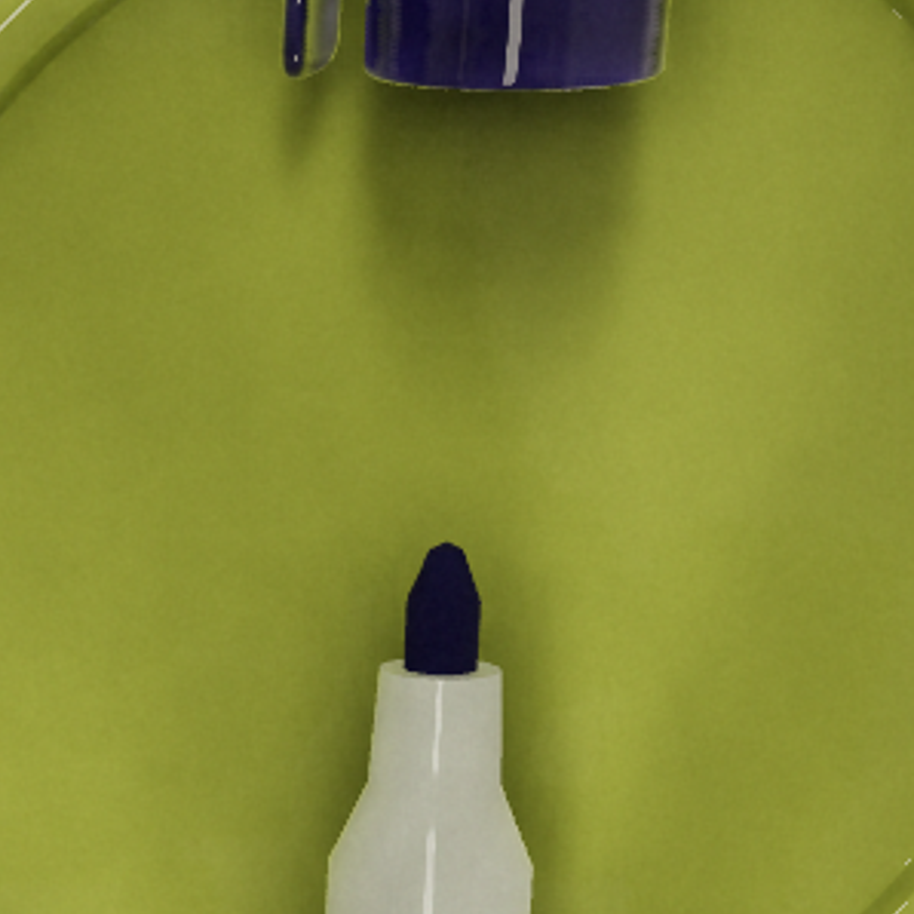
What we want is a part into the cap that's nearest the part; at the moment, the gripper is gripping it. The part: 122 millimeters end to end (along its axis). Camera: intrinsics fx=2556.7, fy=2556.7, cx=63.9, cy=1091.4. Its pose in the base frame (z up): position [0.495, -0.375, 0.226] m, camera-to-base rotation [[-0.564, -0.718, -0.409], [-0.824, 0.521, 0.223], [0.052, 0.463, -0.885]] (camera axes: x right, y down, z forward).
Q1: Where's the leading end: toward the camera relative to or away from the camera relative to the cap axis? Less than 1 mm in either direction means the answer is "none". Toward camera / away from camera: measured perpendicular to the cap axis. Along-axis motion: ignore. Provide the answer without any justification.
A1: away
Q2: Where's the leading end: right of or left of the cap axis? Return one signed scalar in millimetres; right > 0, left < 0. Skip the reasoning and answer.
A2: -2.1
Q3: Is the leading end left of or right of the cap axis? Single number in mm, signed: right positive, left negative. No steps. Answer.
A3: -2.1
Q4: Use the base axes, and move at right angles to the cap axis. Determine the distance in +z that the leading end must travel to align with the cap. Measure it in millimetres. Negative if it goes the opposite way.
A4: 4.2
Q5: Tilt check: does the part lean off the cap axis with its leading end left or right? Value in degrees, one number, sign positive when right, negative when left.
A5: -0.2
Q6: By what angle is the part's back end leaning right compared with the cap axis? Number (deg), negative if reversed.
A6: 0.2
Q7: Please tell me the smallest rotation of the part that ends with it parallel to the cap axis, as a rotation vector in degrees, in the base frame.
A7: [-4, -7, 1]
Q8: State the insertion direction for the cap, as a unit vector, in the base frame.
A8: [0.83, -0.55, 0.01]
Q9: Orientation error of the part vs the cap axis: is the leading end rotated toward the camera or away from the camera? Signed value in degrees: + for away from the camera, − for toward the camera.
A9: 8.1
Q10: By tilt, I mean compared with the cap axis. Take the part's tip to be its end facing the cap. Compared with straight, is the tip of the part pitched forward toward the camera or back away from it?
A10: The tip is pitched back away from the camera.
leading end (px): [446, 541]
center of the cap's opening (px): [512, 73]
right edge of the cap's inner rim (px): [641, 73]
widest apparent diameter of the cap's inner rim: 254 px
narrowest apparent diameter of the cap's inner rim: 30 px
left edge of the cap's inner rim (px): [385, 73]
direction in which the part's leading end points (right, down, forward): [0.00, -0.94, -0.34]
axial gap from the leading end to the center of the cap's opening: 26.1 mm
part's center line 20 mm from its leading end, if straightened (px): [429, 856]
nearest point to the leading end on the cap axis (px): [482, 560]
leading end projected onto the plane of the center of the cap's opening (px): [473, 64]
